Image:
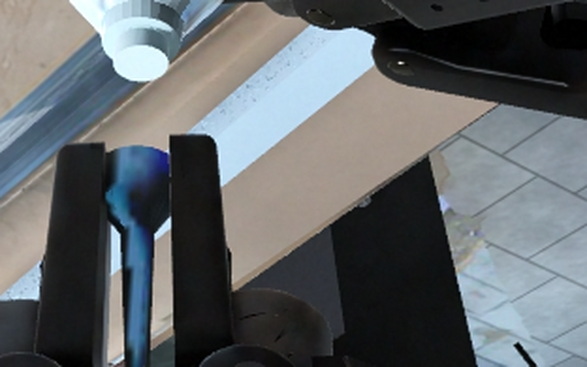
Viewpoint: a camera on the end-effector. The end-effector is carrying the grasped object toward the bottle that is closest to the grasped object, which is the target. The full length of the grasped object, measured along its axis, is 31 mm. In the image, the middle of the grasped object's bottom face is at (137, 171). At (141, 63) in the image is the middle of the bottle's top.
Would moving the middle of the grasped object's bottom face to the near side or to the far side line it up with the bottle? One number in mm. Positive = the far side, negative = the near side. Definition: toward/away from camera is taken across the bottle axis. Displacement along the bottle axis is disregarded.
1.9
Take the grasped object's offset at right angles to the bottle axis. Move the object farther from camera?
Yes
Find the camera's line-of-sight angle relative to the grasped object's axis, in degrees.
56
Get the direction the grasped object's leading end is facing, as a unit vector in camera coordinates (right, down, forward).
[-0.02, -0.70, 0.72]
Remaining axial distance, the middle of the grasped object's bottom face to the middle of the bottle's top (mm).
22.4 mm
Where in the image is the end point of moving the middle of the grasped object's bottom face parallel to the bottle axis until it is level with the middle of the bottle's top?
(139, 55)
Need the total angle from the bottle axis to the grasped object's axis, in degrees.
1
